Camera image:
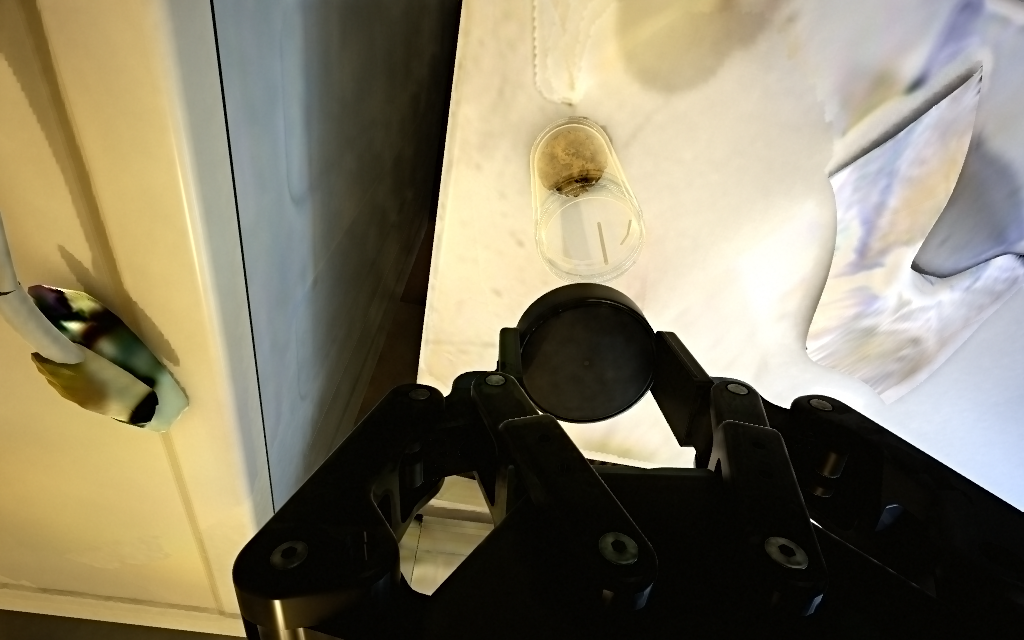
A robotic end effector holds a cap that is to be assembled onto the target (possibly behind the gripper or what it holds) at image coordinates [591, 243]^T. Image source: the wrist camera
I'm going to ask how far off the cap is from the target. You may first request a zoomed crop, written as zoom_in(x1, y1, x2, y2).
zoom_in(450, 120, 780, 450)
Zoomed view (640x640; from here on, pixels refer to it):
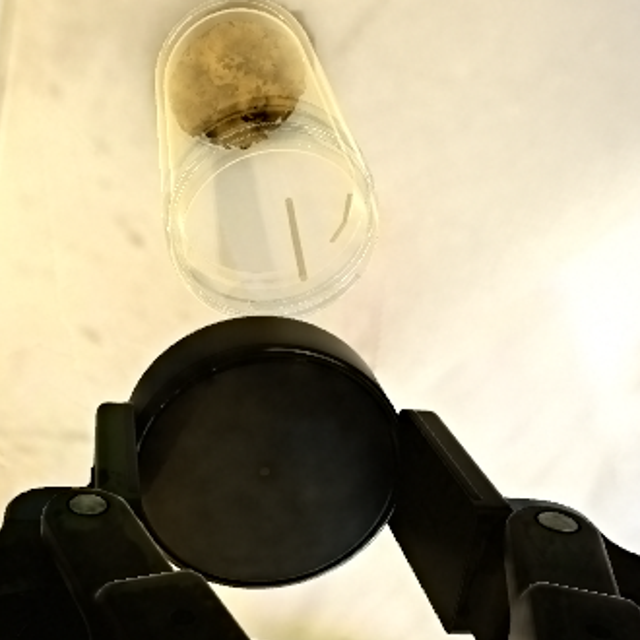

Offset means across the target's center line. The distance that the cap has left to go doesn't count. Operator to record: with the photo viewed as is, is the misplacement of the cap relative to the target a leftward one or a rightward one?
Leftward

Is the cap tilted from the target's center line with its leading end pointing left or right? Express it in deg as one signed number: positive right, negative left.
-4.7
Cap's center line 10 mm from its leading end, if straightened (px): (258, 474)
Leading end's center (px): (253, 438)
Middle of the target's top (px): (274, 239)

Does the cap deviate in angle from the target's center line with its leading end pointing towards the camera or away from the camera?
Away

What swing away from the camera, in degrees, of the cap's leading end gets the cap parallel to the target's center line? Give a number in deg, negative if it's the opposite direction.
-10.6
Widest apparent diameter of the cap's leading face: 267 px
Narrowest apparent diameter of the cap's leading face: 230 px

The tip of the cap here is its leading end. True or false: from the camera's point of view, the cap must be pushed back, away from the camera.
False

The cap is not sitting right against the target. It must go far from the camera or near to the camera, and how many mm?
Near to the camera, by 16 mm.
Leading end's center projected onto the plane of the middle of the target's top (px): (236, 312)
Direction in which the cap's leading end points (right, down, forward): [-0.01, -0.43, 0.90]
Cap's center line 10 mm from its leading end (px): (261, 465)
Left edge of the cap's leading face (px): (123, 464)
